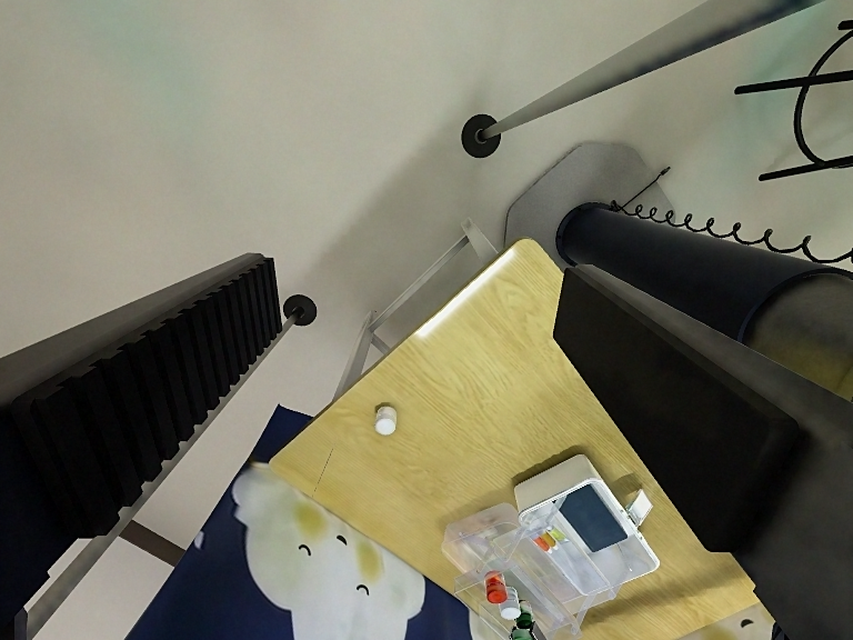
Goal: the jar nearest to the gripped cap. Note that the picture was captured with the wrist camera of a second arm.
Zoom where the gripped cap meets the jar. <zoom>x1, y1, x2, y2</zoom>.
<zoom>480, 520, 600, 640</zoom>
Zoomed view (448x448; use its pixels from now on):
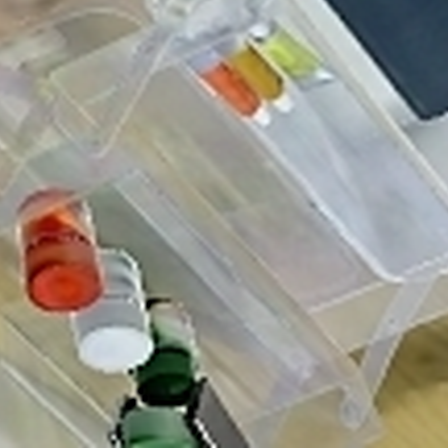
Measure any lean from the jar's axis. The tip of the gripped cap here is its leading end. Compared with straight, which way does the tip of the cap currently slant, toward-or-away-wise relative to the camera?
Toward the camera
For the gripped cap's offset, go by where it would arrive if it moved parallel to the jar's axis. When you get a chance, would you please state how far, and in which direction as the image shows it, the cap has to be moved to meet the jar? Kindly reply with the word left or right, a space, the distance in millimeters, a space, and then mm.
right 6.1 mm
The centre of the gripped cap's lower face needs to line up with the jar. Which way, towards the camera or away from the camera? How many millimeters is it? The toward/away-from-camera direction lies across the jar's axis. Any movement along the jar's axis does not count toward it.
Unclear from this view: probably between 4.0 mm towards and 9.0 mm away. A closer look or another angle would help.
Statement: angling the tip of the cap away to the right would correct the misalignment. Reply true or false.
false
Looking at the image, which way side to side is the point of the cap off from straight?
Right
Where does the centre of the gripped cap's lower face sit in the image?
[160, 421]
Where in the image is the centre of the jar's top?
[168, 391]
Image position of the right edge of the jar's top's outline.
[199, 387]
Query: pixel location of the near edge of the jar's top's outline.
[164, 372]
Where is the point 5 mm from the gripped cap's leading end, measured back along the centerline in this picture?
[162, 435]
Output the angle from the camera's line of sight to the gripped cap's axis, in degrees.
73
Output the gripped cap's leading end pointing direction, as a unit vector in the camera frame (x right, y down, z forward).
[0.10, -0.56, 0.82]
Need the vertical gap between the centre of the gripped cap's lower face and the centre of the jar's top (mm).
13.7
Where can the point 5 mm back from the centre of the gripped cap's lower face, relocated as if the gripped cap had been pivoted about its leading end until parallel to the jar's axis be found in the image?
[163, 434]
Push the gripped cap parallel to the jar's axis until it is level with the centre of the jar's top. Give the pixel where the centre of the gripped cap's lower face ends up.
[153, 385]
